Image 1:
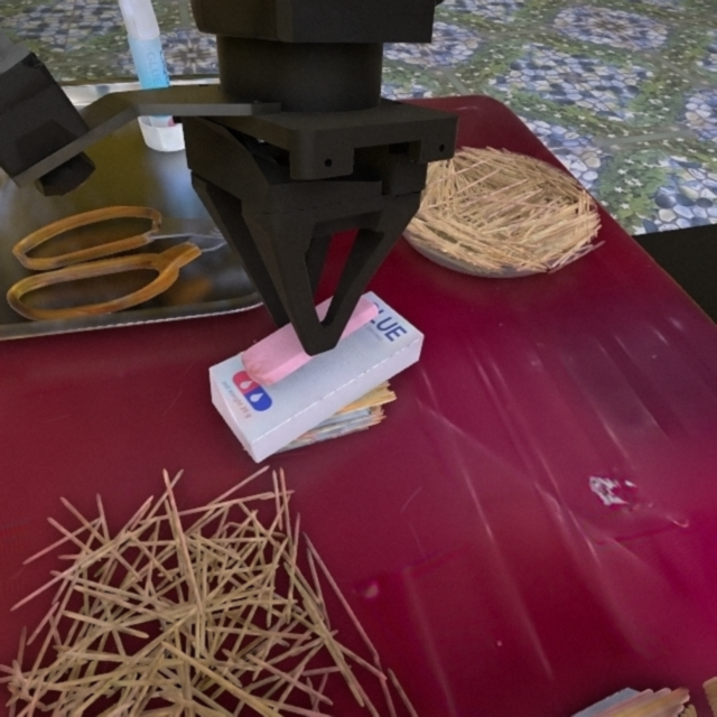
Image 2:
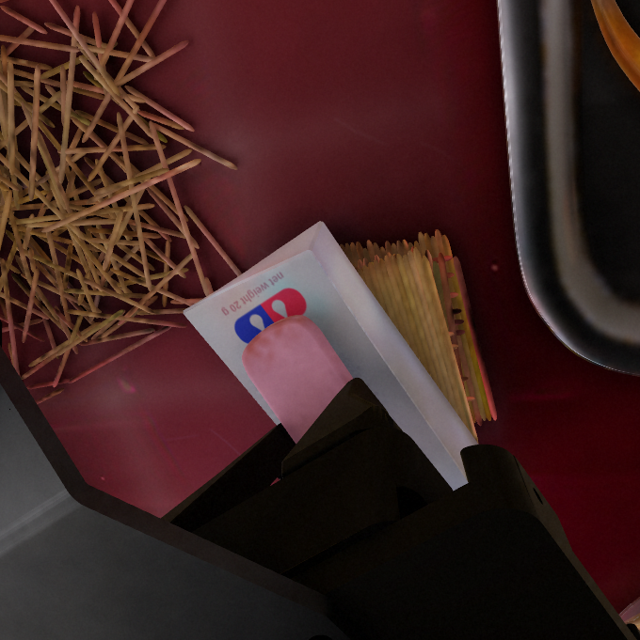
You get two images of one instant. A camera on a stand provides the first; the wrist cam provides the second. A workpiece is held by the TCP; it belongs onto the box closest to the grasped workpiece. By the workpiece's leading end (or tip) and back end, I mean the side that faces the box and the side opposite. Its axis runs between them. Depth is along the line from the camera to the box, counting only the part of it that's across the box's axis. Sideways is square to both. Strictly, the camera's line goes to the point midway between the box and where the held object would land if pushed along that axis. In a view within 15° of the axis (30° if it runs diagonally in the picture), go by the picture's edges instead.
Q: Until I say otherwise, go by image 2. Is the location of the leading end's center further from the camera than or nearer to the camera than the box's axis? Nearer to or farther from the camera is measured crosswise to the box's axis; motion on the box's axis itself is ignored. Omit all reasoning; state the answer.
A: nearer
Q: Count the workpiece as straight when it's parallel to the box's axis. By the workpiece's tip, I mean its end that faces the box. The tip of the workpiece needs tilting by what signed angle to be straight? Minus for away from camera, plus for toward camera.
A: +15°
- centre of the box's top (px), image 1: x=315, y=354
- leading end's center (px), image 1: x=310, y=340
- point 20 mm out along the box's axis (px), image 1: x=314, y=326
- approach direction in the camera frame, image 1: [-0.03, 0.64, 0.77]
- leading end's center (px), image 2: x=335, y=420
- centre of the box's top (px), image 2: x=342, y=410
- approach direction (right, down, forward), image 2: [0.25, -0.45, 0.86]
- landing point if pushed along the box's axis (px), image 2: x=344, y=404
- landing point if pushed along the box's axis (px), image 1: x=311, y=353
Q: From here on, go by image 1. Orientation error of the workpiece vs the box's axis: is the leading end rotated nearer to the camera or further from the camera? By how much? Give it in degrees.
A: nearer, 8°
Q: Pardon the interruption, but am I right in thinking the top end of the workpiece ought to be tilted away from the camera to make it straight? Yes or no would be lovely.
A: No
